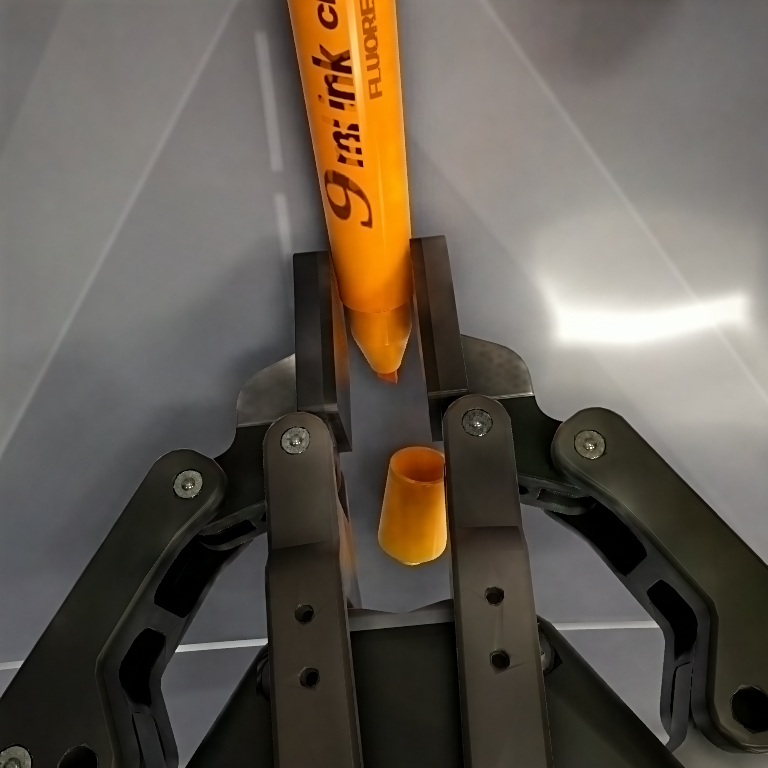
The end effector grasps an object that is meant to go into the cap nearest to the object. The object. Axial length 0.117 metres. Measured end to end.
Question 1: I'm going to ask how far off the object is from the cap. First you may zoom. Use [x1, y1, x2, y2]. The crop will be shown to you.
[230, 210, 550, 530]
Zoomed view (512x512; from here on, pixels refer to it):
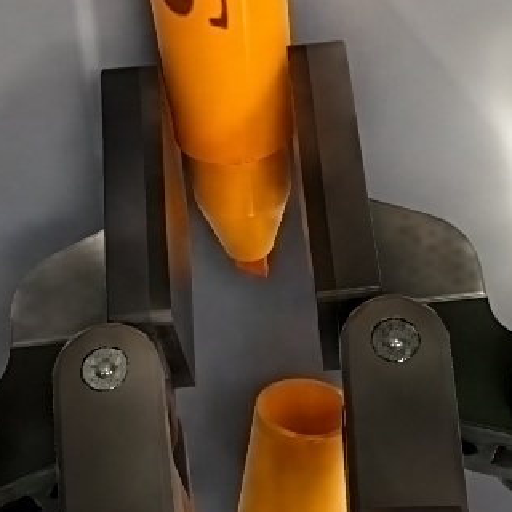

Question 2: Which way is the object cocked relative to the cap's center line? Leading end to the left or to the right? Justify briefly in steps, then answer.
Leading end at (256, 273)
30 mm back along its center line: (236, 105)
If it were straight, that would be at (274, 87)
The difference has a component of 33.9 px to the left
At about 7.26 px/mm, that's 33.9 / 7.26 = 4.7 mm
Its tail end leans asin(4.7 / 30) = 9° that way, so its leading end points to the right
Answer: Right

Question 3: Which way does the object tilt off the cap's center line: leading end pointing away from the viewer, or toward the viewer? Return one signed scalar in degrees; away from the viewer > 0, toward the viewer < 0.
11

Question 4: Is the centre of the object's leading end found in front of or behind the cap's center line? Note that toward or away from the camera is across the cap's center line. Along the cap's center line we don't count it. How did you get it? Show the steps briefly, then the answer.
Leading end at (256, 273), cap at (306, 407)
Gap along the axis ≈ 19.5 mm
Pushed straight in, it lands at (246, 377)
Its miss has a component of 22.9 px away from the viewer
Scale that way ≈ 3.7 px/mm
Offset = 22.9 / 3.7 = 6.2 mm
Answer: Behind
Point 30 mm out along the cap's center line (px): (328, 239)
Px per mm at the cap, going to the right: 6.4
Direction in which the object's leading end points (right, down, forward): [0.10, 0.75, 0.65]
